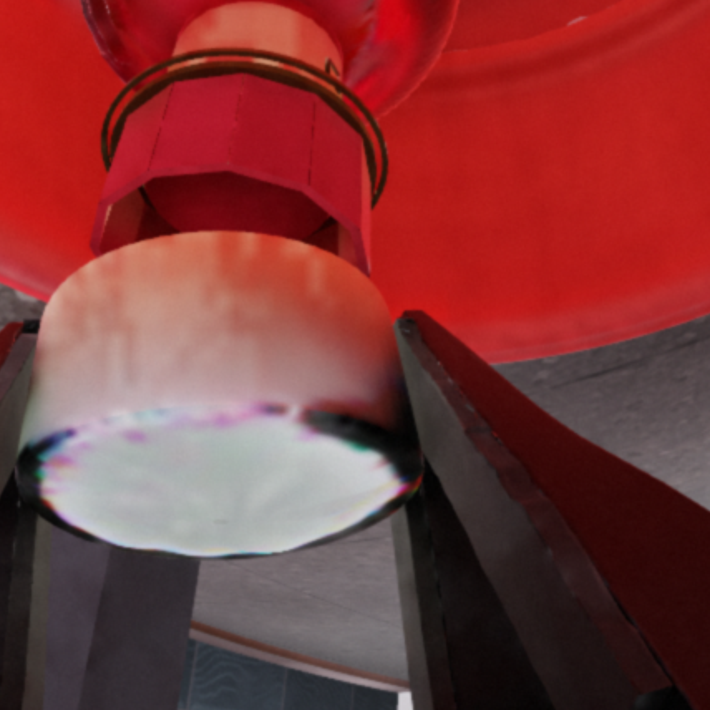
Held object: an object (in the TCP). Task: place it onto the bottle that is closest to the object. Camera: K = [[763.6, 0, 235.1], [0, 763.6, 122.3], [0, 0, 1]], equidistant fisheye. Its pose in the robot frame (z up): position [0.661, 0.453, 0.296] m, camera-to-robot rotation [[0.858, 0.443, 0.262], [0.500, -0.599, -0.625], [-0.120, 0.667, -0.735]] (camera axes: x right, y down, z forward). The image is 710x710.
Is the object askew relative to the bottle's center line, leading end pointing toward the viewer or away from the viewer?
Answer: Away
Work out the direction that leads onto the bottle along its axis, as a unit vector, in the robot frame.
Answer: [0.00, 0.00, -1.00]
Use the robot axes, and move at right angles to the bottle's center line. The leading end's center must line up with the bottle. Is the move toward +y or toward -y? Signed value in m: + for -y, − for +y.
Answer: 0.0004
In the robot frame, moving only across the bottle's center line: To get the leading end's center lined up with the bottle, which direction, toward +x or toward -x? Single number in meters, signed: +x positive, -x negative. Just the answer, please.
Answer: 0.0000
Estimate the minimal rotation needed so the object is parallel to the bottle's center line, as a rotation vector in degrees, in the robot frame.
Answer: [7, -6, 0]
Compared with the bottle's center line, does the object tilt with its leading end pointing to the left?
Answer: Yes
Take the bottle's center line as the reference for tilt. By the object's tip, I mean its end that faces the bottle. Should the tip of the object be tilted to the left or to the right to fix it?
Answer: The tip should be tilted to the right.
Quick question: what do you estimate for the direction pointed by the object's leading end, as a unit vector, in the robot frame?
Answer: [-0.11, -0.12, -0.99]
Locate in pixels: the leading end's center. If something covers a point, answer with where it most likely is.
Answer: [216, 344]
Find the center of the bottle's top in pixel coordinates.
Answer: [227, 263]
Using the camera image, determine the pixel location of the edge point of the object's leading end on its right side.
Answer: [385, 347]
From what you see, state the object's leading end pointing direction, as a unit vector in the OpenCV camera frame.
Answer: [-0.03, -0.64, 0.77]
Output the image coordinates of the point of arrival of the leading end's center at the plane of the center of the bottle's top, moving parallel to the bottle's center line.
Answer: [229, 262]
